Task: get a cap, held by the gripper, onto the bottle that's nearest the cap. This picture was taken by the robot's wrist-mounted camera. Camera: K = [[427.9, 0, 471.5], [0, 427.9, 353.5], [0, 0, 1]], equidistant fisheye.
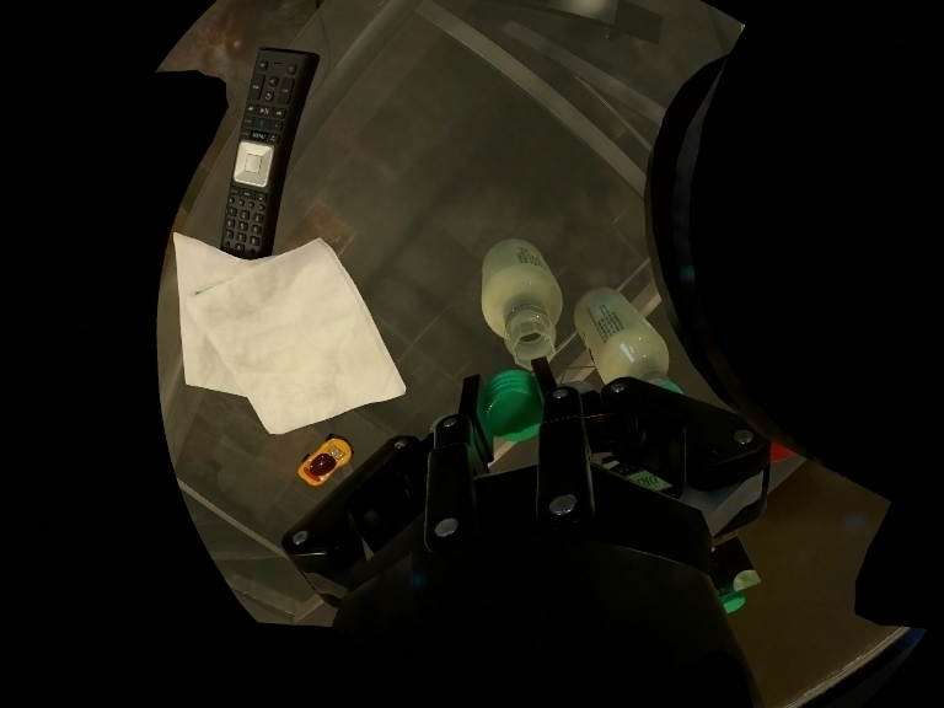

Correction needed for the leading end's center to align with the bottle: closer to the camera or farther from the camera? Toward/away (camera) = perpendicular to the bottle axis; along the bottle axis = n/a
Closer
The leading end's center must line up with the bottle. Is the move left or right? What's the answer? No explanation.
Right
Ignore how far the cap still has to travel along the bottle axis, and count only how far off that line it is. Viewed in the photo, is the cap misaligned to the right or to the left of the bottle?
Left
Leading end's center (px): [513, 395]
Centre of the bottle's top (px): [533, 350]
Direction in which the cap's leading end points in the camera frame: [0.03, -0.43, 0.90]
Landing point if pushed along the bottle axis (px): [511, 379]
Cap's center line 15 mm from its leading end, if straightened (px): [515, 414]
